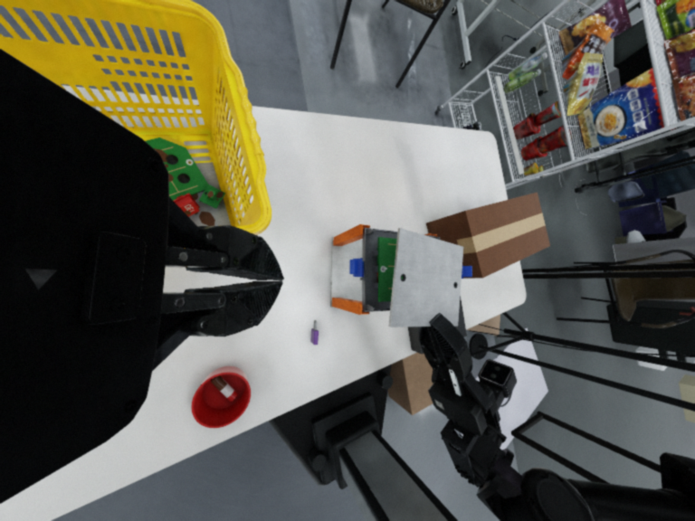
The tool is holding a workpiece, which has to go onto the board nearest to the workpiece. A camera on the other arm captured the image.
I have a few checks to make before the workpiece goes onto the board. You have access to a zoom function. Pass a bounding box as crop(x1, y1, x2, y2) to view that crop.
crop(320, 180, 510, 370)
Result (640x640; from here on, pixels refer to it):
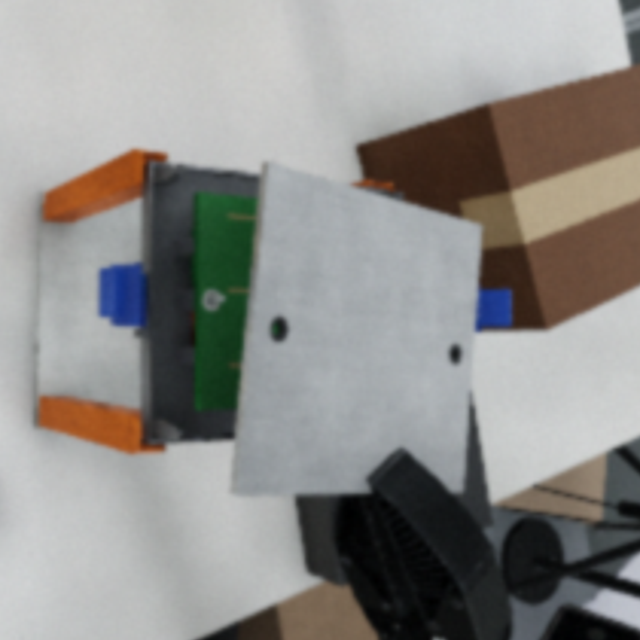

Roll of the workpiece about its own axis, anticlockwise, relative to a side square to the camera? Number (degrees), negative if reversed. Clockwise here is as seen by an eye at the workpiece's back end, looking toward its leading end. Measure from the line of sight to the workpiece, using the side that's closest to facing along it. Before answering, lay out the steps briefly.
Across its leading end, its midline runs from (355, 491) to (379, 197)
Square to the camera, that would run from (359, 491) to (376, 196)
So it's rolled about 2° clockwise
Answer: -2

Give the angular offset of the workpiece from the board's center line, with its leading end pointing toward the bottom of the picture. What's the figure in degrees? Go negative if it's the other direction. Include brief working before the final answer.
Leading end at (367, 342)
10 mm back along its center line: (387, 343)
If it were straight, that would be at (385, 342)
The difference has a component of 1.6 px toward the bottom of the picture
At about 2.4 px/mm, that's 1.6 / 2.4 = 0.7 mm
Its back end leans asin(0.7 / 10) = 4° that way, so its leading end points toward the top of the picture
Answer: -4

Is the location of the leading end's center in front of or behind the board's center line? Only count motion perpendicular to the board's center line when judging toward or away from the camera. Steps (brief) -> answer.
Leading end at (367, 342), board at (309, 303)
Gap along the axis ≈ 45.6 mm
Pushed straight on, it lands at (297, 341)
Its miss has a component of 13.8 px toward the viewer
Scale that way ≈ 1.62 px/mm
Offset = 13.8 / 1.62 = 8.5 mm
Answer: In front

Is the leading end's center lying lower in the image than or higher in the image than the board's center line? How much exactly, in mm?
Lower, 18.7 mm

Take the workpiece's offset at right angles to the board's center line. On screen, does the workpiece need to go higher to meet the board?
Yes

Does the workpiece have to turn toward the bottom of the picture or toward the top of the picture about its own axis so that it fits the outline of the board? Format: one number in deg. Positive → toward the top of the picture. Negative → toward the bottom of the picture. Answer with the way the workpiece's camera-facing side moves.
-5

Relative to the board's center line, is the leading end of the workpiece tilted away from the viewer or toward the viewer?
Toward
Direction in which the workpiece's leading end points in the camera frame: [-0.52, 0.01, 0.86]
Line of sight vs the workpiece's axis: 52°
